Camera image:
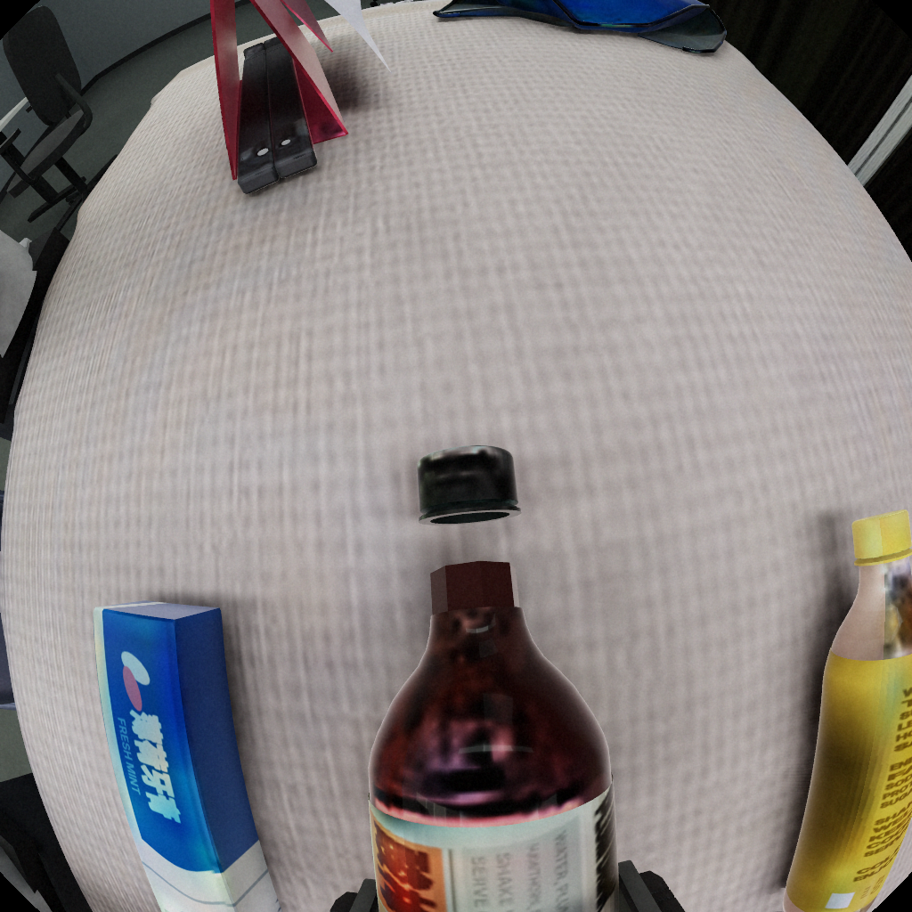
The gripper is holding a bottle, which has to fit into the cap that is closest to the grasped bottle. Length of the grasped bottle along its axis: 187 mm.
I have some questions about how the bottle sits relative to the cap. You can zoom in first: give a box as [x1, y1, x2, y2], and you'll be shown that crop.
[300, 470, 700, 870]
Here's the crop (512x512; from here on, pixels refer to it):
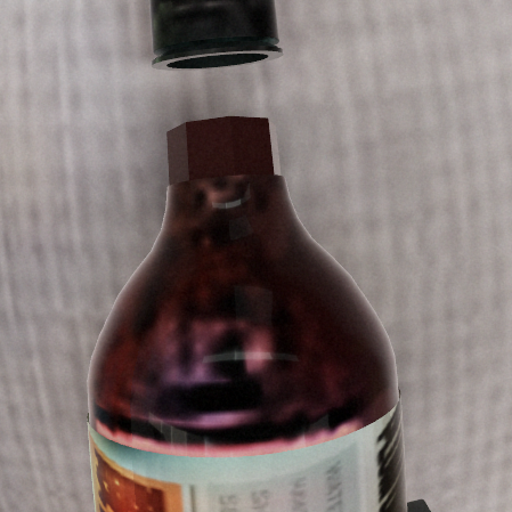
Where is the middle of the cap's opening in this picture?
(217, 61)
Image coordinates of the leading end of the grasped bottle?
(221, 129)
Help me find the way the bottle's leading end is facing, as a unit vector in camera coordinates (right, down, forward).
[-0.07, -0.87, 0.48]
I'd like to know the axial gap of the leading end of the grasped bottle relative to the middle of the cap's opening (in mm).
15
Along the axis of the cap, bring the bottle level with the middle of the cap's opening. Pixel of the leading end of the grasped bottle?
(215, 60)
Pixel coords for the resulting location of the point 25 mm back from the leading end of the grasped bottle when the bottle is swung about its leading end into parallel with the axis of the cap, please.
(231, 240)
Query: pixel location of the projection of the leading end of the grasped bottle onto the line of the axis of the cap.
(223, 129)
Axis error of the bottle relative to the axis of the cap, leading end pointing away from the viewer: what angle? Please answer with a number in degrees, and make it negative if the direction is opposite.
14
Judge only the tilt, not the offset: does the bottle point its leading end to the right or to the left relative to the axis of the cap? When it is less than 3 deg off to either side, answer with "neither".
neither
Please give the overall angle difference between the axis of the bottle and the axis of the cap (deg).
14
